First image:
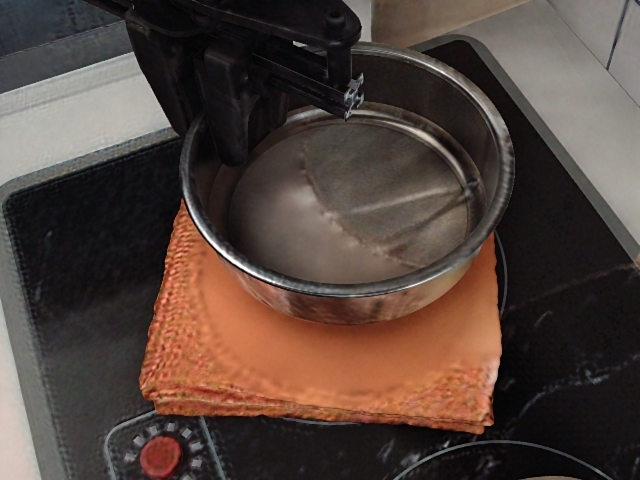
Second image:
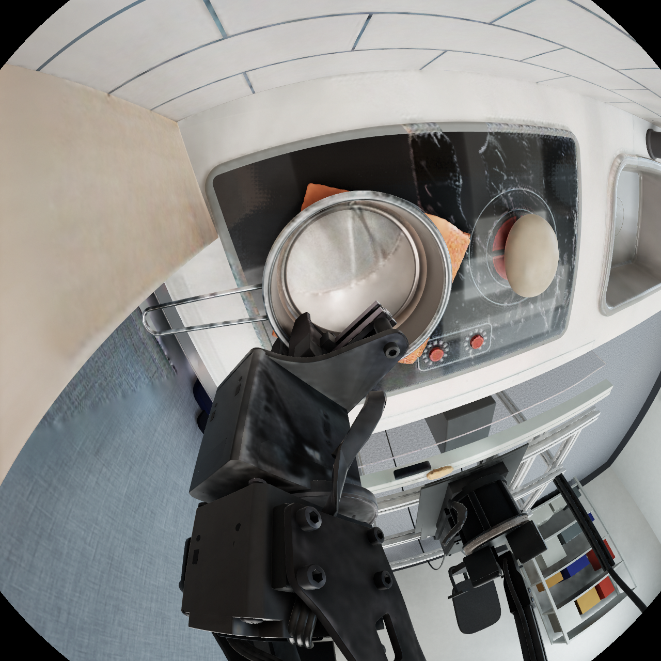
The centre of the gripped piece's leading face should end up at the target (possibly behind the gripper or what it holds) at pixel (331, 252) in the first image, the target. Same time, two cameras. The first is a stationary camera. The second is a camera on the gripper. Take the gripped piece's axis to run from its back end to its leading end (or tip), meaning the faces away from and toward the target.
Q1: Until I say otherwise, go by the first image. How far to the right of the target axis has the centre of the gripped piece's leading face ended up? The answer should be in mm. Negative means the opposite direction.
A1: +5.9
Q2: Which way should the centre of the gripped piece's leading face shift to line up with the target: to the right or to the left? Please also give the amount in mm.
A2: 5.9 mm left
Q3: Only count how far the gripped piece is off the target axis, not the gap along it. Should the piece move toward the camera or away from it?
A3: toward
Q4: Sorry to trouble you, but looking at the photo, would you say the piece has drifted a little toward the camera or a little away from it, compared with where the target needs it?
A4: away
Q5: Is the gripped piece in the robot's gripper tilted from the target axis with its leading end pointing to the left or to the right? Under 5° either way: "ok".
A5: ok
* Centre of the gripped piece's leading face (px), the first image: (347, 212)
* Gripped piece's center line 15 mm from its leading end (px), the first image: (346, 183)
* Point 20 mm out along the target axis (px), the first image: (328, 215)
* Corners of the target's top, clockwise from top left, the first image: (198, 120), (498, 133), (502, 423), (130, 395)
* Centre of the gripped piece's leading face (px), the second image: (352, 274)
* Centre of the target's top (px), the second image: (372, 284)
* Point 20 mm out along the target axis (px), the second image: (380, 297)
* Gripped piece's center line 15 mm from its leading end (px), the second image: (357, 283)
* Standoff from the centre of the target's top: 2.4 mm
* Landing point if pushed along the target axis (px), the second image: (352, 273)
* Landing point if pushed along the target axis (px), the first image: (347, 217)
